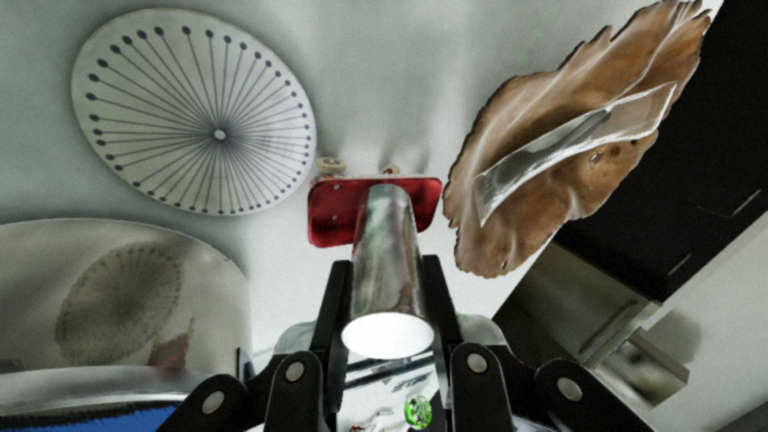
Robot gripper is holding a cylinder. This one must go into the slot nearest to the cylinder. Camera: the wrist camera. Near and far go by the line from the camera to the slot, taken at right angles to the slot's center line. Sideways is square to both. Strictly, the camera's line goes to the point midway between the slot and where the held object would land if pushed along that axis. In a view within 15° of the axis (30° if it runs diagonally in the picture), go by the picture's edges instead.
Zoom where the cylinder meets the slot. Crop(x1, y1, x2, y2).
crop(220, 42, 610, 432)
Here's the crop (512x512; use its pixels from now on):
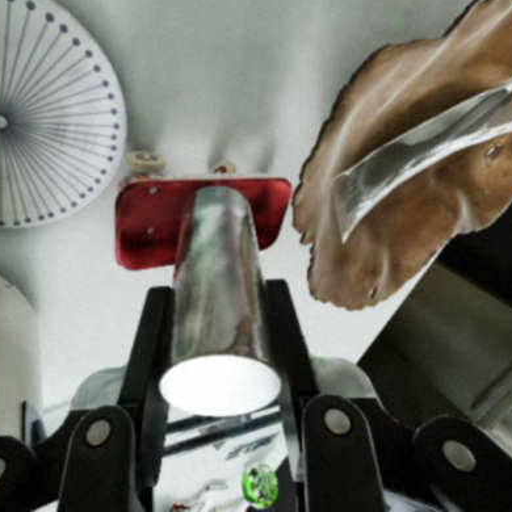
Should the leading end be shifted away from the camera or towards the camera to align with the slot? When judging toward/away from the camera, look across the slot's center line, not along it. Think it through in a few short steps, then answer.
Leading end at (216, 215), slot at (212, 223)
Gap along the axis ≈ 11.3 mm
Pushed straight in, it lands at (206, 204)
Its miss has a component of 17.5 px towards the camera
Scale that way ≈ 1.51 px/mm
Offset = 17.5 / 1.51 = 11.6 mm
Final answer: away
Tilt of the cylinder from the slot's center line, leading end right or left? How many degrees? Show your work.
Leading end at (216, 215)
50 mm back along its center line: (218, 297)
If it were straight, that would be at (280, 284)
The difference has a component of 54.7 px left
At about 2.92 px/mm, that's 54.7 / 2.92 = 18.7 mm
Its rear end leans asin(18.7 / 50) = 22° that way, so its leading end points right
Final answer: right, 22 deg
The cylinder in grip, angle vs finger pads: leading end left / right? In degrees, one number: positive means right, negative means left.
0
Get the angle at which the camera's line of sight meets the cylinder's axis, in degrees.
34 deg
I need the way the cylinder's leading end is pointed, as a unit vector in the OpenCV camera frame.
[-0.01, -0.59, 0.81]
